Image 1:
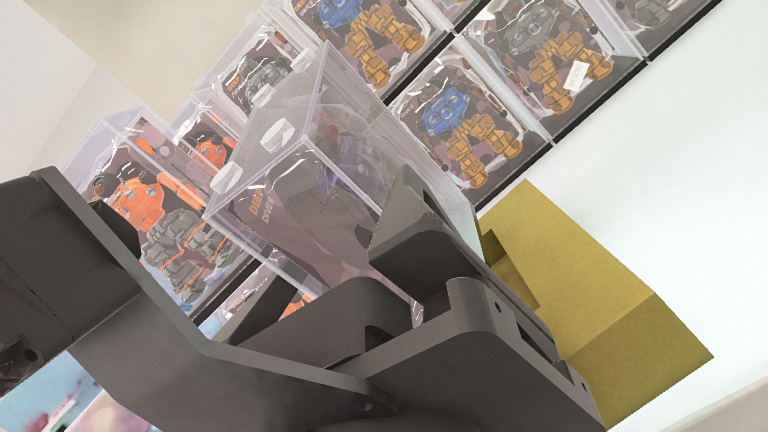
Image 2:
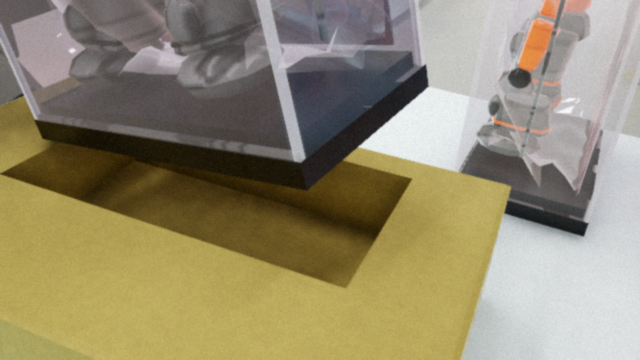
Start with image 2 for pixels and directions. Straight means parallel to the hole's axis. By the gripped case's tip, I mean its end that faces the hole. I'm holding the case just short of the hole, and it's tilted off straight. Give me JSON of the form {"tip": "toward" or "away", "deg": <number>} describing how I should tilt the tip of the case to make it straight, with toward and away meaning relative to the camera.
{"tip": "away", "deg": 4}
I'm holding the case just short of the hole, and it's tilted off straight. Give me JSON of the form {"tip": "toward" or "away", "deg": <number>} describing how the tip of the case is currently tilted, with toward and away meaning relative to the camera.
{"tip": "toward", "deg": 4}
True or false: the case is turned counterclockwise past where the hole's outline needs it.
False
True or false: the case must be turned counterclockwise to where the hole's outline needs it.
True
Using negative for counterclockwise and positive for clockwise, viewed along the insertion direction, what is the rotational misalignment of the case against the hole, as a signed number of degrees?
+12°
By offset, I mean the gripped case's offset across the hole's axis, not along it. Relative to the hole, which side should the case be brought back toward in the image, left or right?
Left
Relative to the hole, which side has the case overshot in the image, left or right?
Right
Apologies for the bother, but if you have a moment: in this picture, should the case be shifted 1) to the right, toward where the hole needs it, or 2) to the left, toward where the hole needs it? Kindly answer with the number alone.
2
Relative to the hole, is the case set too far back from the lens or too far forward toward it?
Too far back from the lens, 5.4 mm.
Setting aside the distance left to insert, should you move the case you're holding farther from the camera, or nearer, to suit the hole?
Nearer
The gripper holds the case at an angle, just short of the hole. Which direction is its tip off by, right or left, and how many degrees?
Right, 15 degrees
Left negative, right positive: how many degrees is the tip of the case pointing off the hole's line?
15°
